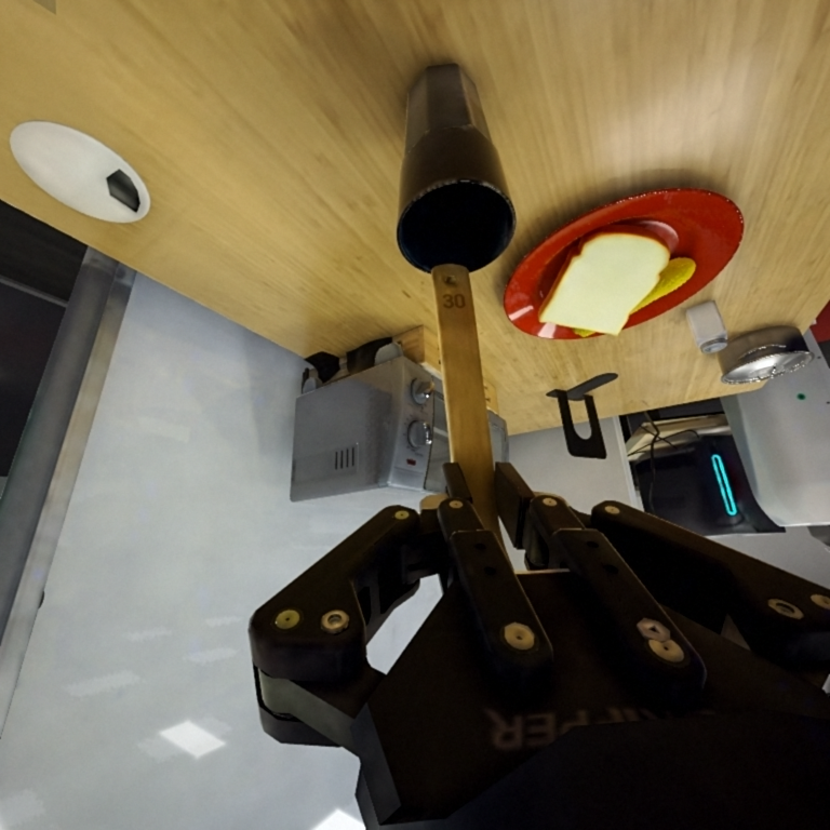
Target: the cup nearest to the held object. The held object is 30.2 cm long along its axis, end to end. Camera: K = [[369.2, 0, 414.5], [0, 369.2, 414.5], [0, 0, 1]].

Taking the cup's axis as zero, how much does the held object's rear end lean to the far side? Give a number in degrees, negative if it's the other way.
-7

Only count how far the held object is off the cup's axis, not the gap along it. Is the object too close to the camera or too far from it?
Too far
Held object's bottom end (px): (448, 268)
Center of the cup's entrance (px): (455, 235)
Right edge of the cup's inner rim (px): (513, 226)
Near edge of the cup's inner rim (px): (451, 184)
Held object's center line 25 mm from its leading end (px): (451, 296)
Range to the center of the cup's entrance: 26.8 cm
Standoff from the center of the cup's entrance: 16.6 mm
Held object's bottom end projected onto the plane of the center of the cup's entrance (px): (446, 248)
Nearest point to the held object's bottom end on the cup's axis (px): (457, 256)
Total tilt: 8°
